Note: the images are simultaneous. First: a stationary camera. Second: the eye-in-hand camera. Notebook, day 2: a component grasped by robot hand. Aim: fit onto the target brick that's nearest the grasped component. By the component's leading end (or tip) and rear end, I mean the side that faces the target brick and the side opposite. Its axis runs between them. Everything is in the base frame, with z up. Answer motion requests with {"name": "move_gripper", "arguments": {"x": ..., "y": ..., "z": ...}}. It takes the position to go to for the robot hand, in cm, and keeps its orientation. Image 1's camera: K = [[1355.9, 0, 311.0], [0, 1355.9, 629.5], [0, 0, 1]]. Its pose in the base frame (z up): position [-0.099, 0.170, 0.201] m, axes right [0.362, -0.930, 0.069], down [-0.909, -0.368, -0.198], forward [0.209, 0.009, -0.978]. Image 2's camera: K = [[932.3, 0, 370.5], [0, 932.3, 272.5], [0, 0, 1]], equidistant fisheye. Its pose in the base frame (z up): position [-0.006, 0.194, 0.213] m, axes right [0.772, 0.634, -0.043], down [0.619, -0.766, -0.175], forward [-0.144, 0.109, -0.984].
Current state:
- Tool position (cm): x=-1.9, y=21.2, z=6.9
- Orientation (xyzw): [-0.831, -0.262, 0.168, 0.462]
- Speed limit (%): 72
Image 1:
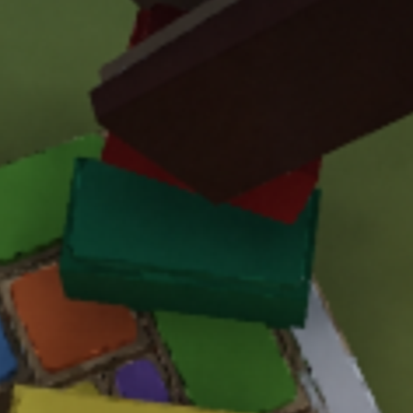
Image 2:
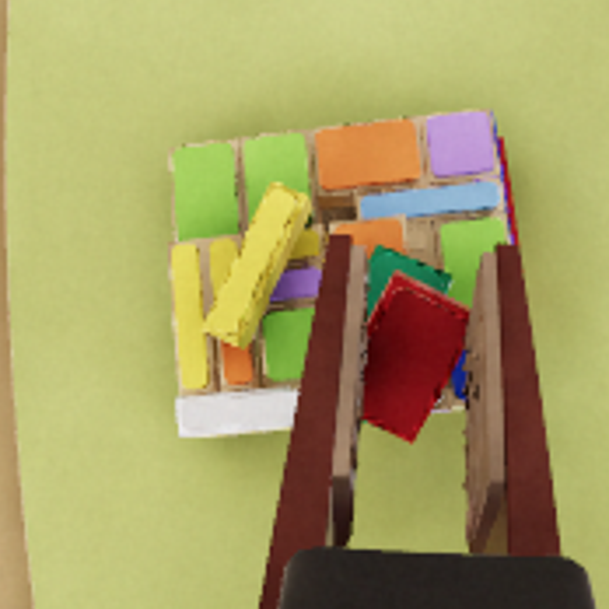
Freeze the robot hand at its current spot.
{"name": "move_gripper", "arguments": {"x": -1.9, "y": 21.2, "z": 6.9}}
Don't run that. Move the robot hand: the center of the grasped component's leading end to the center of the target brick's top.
{"name": "move_gripper", "arguments": {"x": -2.5, "y": 21.2, "z": 5.9}}
